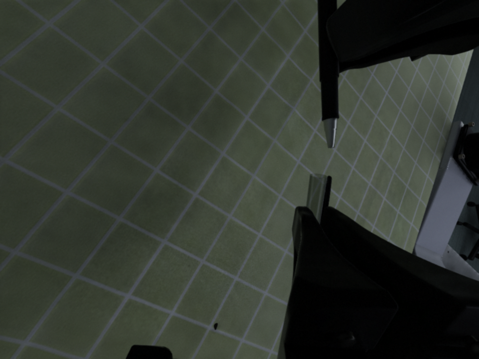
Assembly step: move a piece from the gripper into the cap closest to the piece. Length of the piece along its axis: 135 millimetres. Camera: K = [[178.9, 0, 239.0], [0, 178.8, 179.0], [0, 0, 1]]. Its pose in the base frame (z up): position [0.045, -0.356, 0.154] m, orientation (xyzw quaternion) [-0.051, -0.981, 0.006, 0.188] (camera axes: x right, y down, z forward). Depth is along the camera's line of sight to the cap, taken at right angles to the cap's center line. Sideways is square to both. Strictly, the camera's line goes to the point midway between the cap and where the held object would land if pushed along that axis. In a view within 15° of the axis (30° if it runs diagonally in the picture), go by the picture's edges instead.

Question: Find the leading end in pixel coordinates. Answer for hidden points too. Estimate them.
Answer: (331, 148)

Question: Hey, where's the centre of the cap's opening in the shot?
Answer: (318, 175)

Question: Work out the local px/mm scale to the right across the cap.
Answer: 1.8

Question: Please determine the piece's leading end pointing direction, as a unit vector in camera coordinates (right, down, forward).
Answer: [0.07, 0.99, 0.08]

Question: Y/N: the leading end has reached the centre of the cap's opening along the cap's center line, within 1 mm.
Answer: no

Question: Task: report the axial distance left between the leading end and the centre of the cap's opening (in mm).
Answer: 17.2 mm

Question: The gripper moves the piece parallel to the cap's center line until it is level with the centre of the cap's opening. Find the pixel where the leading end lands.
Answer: (326, 177)

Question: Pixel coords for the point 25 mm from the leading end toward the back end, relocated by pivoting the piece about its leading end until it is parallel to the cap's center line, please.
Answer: (338, 98)

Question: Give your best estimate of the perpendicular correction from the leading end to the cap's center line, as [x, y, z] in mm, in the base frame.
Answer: [0.5, -1.6, -5.3]

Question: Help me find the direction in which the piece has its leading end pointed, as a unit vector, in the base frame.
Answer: [0.00, 1.00, -0.08]

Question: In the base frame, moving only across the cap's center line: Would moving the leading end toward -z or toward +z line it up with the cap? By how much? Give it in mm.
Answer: -z, 5.3 mm

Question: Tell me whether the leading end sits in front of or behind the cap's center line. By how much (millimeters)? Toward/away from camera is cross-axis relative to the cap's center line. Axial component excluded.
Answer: Can't tell exactly from this view: somewhere between 7.0 mm in front and 4.0 mm behind. I'd look again from closer, or from another side.

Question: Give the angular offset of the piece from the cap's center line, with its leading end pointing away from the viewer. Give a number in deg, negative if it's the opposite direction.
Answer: -9

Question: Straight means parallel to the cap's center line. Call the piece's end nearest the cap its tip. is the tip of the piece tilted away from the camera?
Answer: no

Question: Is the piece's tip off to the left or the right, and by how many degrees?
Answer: The right, 9°

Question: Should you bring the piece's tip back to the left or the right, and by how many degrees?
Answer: The left, 9°
